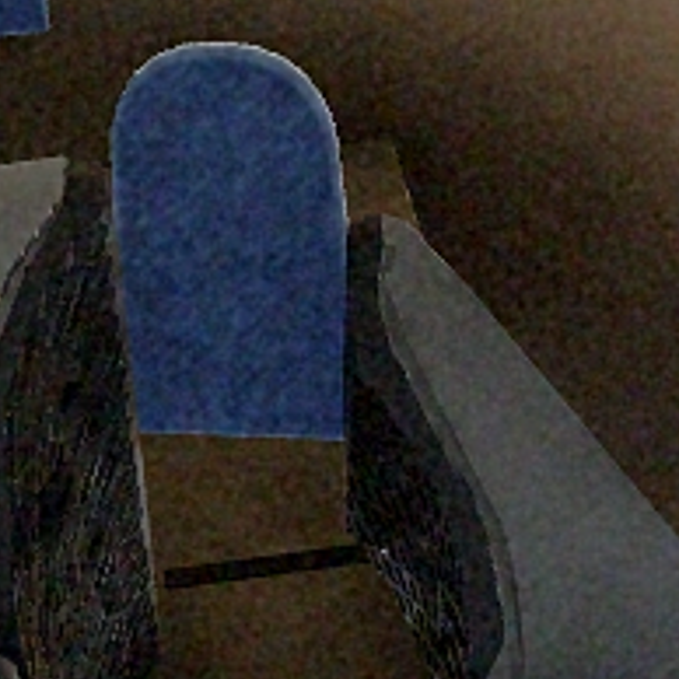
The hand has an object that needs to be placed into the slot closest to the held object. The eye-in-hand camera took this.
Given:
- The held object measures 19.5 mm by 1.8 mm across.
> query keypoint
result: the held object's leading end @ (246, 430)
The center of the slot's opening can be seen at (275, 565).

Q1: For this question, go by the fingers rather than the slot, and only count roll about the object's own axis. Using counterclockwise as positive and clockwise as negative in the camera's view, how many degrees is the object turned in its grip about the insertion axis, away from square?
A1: -11°
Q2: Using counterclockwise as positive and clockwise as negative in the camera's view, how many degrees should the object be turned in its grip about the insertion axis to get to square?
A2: +11°
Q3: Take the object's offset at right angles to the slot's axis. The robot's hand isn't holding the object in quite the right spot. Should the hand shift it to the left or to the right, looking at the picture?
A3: It should shift it to the right.
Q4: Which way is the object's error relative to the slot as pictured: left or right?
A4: Left
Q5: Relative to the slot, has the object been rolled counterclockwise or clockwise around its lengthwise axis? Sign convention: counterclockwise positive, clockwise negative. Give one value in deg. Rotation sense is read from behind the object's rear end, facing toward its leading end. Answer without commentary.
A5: -13
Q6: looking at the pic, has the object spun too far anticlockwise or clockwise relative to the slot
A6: clockwise
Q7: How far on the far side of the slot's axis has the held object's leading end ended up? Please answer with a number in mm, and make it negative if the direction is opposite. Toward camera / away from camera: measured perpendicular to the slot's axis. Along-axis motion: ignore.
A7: -2.3
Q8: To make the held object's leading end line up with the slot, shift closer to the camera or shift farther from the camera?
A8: farther
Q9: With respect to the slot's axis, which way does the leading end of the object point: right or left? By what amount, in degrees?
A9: 0°
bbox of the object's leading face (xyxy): [132, 419, 360, 442]
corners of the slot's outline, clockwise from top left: (163, 569), (382, 540), (387, 560), (164, 590)
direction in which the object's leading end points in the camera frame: [0.04, 0.92, 0.40]
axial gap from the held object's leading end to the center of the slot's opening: 17.4 mm
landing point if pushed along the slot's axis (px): (259, 586)
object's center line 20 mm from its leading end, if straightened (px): (229, 232)
